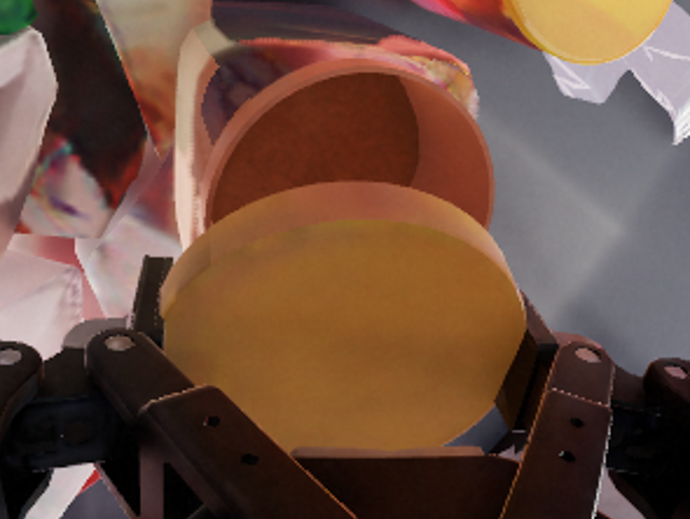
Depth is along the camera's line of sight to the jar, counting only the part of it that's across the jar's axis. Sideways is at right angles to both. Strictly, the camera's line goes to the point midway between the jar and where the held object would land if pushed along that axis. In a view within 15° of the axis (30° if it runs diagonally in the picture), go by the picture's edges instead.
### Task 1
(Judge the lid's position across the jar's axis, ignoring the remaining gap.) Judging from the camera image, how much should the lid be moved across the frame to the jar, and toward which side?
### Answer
18.1 mm toward the right
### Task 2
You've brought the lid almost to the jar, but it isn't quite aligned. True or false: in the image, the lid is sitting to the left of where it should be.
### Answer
True
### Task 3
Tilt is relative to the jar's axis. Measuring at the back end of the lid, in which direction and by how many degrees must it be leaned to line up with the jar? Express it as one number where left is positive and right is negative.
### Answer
-14°
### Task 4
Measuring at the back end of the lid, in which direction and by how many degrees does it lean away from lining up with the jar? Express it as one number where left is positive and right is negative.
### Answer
+14°
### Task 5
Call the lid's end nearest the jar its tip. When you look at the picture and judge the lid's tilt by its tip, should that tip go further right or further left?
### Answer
The tip should go further left.
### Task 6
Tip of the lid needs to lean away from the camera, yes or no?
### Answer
Yes
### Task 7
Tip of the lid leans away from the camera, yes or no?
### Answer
No
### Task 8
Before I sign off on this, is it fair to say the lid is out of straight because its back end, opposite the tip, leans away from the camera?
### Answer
Yes
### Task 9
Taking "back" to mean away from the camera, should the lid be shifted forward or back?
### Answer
forward
